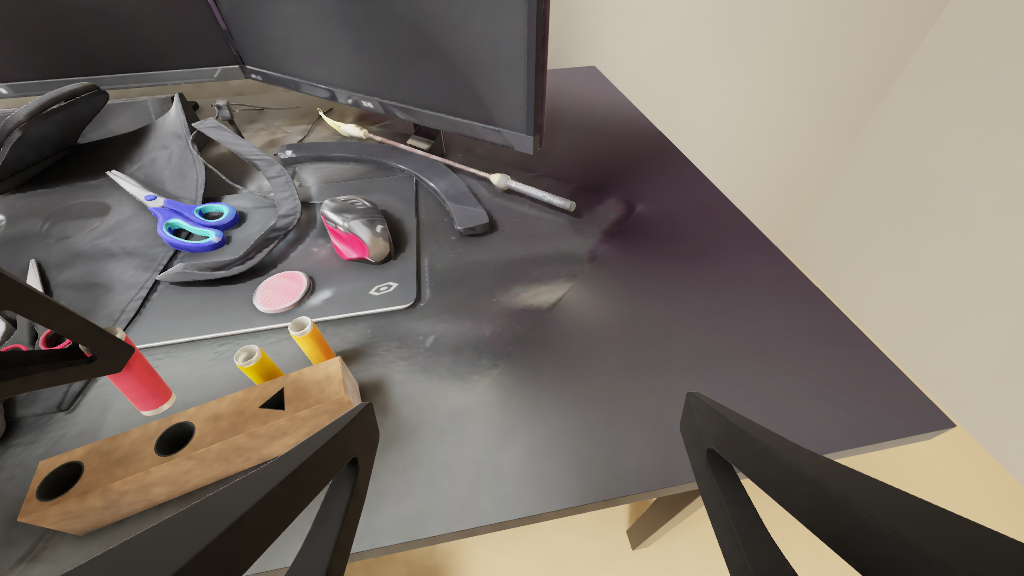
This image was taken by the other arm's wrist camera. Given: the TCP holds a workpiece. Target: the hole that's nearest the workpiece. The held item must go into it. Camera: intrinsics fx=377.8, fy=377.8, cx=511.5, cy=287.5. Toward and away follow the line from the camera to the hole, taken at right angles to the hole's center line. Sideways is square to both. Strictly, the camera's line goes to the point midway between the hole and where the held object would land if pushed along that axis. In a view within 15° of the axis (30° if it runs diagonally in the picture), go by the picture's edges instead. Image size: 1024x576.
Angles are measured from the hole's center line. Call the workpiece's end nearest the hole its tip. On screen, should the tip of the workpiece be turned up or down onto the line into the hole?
up

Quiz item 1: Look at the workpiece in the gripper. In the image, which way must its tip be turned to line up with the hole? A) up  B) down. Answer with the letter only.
A

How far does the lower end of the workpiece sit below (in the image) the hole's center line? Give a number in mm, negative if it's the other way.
-10

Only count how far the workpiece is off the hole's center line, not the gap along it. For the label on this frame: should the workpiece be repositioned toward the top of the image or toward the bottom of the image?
Bottom
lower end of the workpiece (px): (159, 404)
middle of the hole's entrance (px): (175, 438)
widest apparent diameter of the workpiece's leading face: 38 px
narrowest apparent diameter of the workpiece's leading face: 17 px
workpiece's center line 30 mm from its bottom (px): (130, 371)
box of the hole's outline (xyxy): [156, 422, 193, 455]
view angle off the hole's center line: 45°
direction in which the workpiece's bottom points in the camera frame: [-0.02, 0.80, 0.60]
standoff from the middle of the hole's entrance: 30 mm
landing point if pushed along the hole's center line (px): (190, 424)
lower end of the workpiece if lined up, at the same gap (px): (141, 418)
